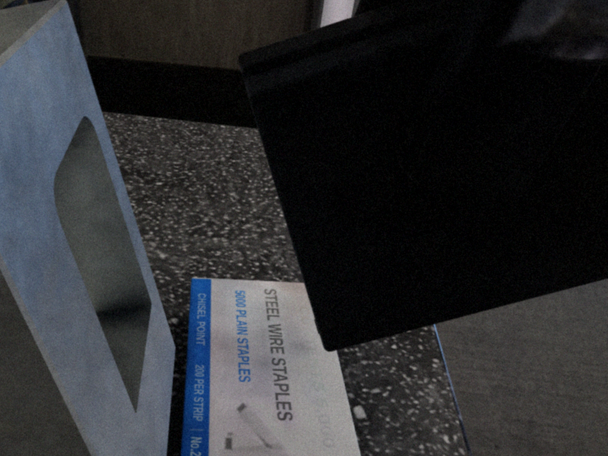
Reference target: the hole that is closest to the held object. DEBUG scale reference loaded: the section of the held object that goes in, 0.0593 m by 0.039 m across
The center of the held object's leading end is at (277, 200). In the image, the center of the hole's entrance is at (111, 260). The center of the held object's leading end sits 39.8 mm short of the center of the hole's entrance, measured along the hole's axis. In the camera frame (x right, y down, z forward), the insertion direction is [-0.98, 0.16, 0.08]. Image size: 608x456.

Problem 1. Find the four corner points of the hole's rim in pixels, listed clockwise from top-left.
(88, 106), (151, 303), (136, 414), (46, 188)
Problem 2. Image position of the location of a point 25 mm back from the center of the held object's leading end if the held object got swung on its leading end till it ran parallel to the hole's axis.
(391, 181)
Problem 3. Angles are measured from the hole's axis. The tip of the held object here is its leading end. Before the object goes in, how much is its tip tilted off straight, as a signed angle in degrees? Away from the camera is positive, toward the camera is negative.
+2°
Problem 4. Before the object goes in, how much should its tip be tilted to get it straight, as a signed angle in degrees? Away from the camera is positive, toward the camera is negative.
-2°
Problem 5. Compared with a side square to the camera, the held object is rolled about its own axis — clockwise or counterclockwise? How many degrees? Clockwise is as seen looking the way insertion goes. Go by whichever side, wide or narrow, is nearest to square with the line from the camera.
29° counterclockwise
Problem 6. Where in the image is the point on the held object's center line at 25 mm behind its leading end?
(388, 166)
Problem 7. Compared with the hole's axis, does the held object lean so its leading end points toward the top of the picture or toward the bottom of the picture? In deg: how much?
7° down
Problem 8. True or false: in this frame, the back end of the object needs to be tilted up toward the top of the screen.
False
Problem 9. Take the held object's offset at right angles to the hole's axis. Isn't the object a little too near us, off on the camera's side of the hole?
Yes
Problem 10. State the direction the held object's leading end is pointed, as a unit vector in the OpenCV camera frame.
[-0.95, 0.28, 0.11]
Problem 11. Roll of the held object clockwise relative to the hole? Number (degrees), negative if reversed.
1
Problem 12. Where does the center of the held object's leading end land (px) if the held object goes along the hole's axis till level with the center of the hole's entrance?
(103, 229)
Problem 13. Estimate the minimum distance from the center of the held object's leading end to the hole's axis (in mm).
8
